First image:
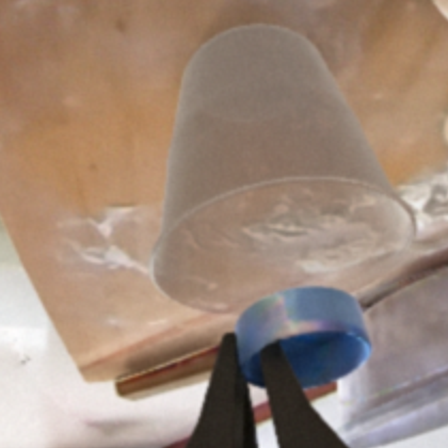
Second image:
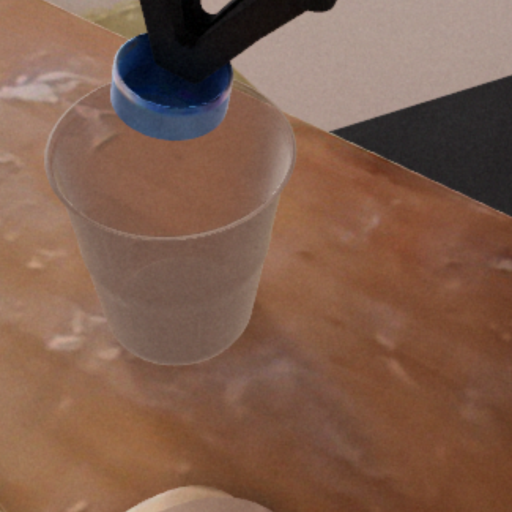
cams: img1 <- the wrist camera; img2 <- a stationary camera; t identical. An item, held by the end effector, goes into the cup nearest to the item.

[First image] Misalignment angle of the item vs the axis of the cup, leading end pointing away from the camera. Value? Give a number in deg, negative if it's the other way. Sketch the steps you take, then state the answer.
If it were straight, the item would be seen about 70° from end-on
It's seen about 61° from end-on
Its rear end leans 70 - 61 = 9° nearer to the camera, so its leading end points further from the camera
Final answer: 9
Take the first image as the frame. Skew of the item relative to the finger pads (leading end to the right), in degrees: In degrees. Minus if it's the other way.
0
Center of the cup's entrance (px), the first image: [285, 261]
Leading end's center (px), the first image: [298, 320]
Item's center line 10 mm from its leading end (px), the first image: [304, 354]
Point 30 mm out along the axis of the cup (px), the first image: [305, 365]
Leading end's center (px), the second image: [169, 100]
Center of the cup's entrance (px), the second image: [171, 146]
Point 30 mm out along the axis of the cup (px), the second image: [168, 66]
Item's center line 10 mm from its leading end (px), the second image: [173, 74]
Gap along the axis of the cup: 17.9 mm
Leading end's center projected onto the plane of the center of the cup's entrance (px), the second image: [171, 147]
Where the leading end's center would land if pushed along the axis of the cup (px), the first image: [286, 260]
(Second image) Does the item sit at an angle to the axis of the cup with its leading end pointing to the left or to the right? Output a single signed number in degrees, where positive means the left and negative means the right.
8
